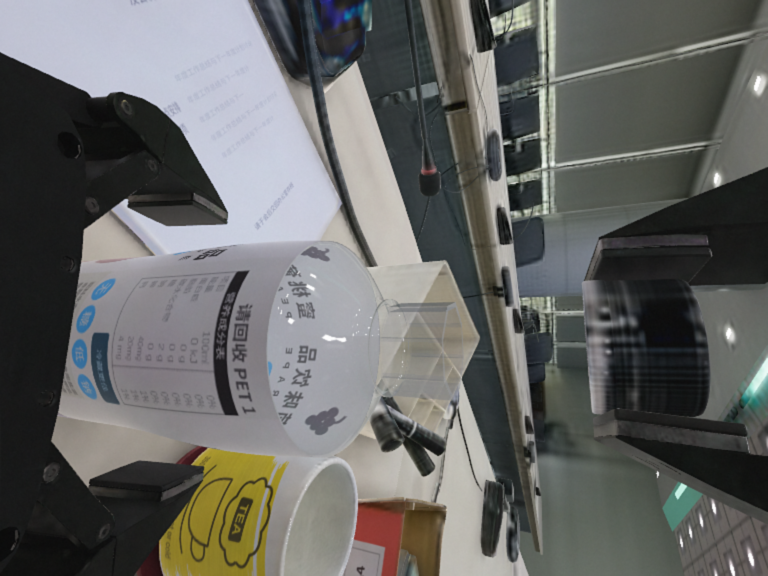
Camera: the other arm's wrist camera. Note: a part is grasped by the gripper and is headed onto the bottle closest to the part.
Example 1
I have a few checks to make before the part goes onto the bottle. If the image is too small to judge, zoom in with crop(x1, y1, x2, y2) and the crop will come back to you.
crop(348, 156, 768, 576)
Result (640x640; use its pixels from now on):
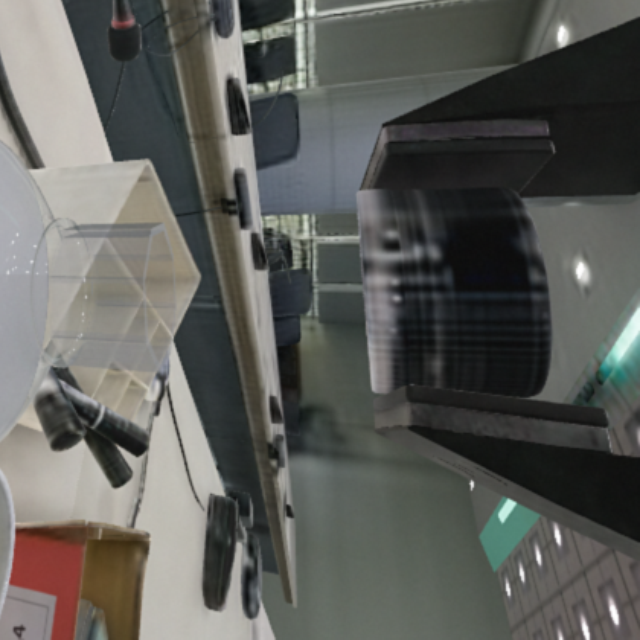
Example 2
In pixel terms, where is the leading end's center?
(363, 289)
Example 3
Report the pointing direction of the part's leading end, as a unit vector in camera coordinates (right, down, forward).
[-0.89, 0.07, 0.46]
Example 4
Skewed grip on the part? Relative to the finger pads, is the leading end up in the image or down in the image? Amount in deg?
0°
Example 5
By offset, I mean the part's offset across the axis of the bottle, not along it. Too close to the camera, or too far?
Too far.
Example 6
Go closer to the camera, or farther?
Closer.
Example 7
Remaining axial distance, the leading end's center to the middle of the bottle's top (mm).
32.0 mm
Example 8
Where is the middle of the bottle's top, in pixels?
(161, 294)
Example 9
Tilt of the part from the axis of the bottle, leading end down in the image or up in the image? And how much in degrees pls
Down, 1°
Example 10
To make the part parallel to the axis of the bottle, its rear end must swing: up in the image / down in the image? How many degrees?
Down, 1°
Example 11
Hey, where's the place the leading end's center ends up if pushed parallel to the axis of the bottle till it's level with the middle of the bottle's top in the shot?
(165, 285)
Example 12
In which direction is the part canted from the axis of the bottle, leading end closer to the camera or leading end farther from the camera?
Farther
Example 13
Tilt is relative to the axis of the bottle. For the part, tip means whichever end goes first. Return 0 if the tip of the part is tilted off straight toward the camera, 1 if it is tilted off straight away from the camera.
1
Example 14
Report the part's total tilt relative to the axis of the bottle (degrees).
5°
